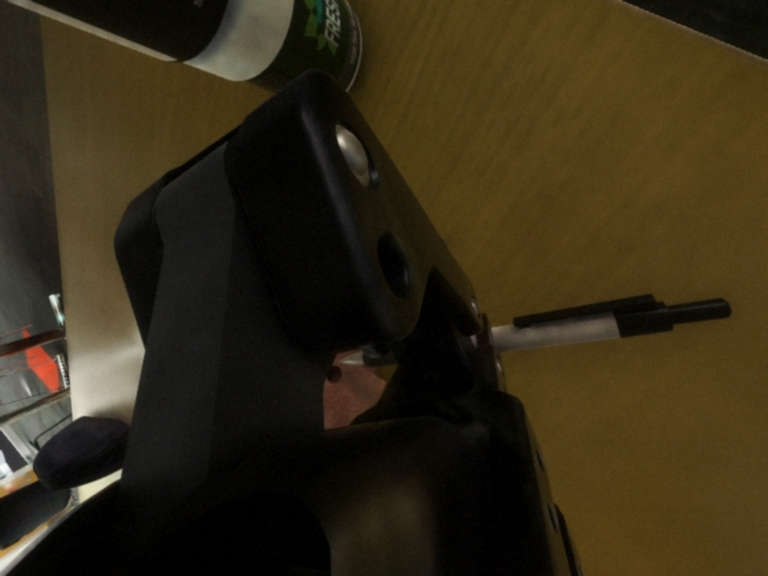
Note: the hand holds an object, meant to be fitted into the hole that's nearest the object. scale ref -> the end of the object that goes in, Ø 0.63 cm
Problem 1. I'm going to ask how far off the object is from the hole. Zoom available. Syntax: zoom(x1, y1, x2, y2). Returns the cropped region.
zoom(310, 310, 410, 410)
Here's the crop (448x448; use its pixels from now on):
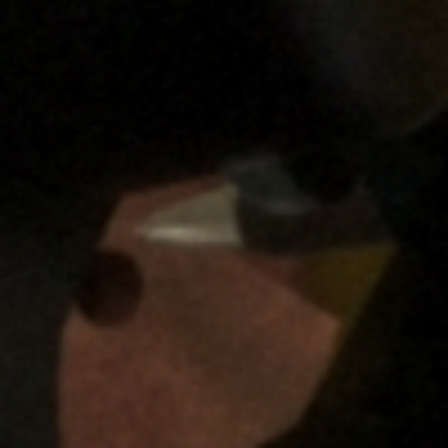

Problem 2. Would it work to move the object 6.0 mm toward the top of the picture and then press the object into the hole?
Not yet. That move goes the wrong way. Tilt the object's rear end 18° toward the viewer, pivoting on its leading end. Move the object 6.0 mm toward the bottom of the picture. Then push it straight in.
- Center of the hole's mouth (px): x=108, y=288
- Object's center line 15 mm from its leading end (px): x=234, y=217
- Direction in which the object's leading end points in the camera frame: [-0.80, 0.24, 0.55]
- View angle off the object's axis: 46°
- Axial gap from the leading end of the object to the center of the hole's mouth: 8.8 mm
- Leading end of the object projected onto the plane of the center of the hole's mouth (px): x=105, y=237
